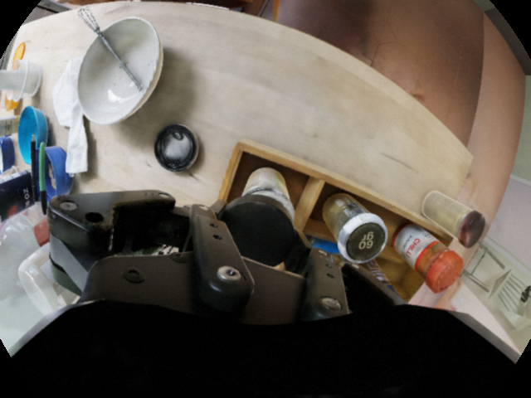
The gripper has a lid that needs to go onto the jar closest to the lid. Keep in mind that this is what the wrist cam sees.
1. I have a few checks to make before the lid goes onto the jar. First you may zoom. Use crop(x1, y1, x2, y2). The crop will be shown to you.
crop(180, 170, 320, 310)
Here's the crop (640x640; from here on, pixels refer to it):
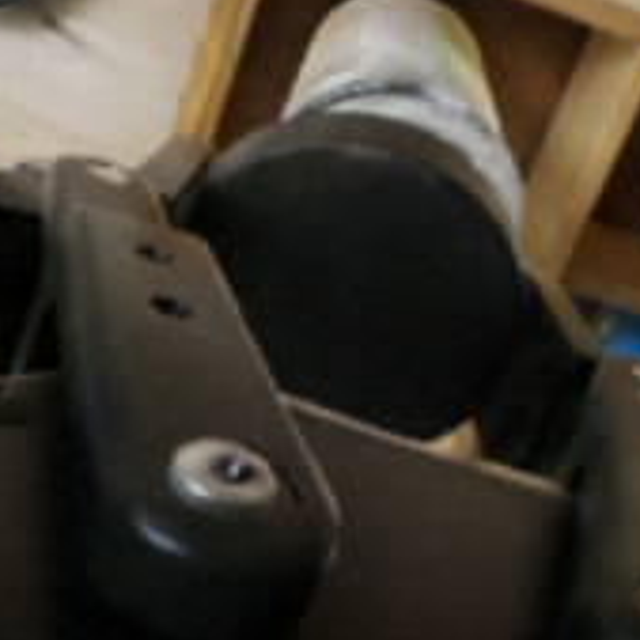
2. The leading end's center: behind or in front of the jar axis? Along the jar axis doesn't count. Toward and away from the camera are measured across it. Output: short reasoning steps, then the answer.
Leading end at [346, 275], jar at [385, 238]
Gap along the axis ≈ 22.2 mm
Pushed straight on, it lands at [353, 212]
Its miss has a component of 23.6 px toward the viewer
Scale that way ≈ 5.44 px/mm
Offset = 23.6 / 5.44 = 4.3 mm
Final answer: in front
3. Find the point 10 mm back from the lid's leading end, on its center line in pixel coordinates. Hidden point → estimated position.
[341, 310]
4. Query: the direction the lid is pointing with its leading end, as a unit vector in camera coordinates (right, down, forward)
[0.02, -0.34, 0.94]
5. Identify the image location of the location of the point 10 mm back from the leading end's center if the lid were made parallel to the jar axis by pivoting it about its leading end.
[342, 309]
